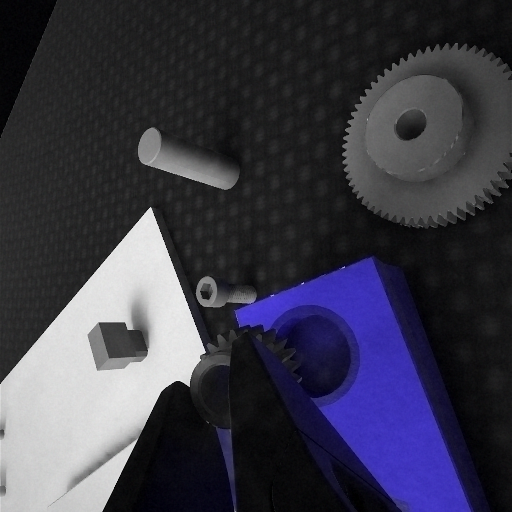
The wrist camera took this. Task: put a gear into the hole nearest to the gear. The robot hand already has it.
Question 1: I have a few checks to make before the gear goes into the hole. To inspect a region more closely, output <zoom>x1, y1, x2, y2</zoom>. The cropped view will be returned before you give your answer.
<zoom>190, 272, 430, 512</zoom>
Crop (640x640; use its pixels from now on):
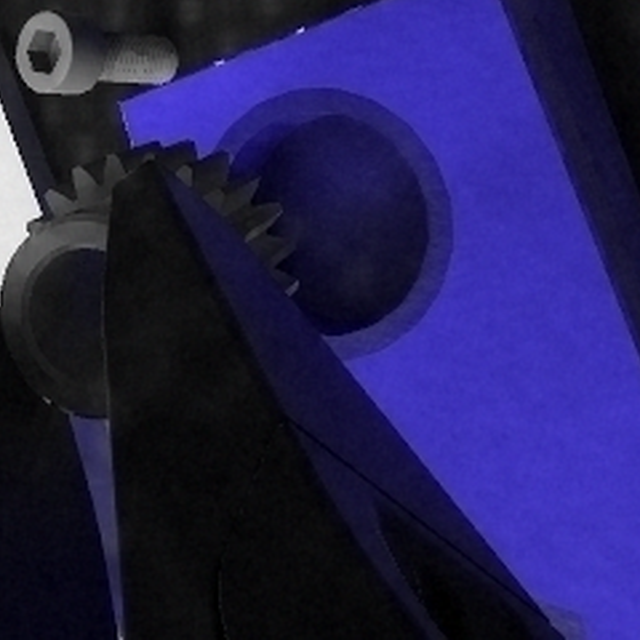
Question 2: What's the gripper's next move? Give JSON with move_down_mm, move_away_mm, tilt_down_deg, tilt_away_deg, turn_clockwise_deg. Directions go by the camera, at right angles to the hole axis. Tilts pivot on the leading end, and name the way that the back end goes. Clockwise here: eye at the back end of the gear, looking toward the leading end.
{"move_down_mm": -0.8, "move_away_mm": -3.8, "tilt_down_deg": -7, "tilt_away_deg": 2, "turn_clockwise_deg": 0}
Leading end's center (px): (178, 261)
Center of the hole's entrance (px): (318, 222)
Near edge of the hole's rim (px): (424, 197)
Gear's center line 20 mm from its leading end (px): (90, 315)
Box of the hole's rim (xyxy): [216, 111, 428, 335]
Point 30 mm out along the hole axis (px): (221, 243)
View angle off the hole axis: 18 degrees
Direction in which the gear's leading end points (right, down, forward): [0.34, 0.03, 0.94]
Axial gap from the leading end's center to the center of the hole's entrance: 32.0 mm
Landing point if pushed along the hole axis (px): (290, 235)
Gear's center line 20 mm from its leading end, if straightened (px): (74, 286)
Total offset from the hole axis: 3.8 mm
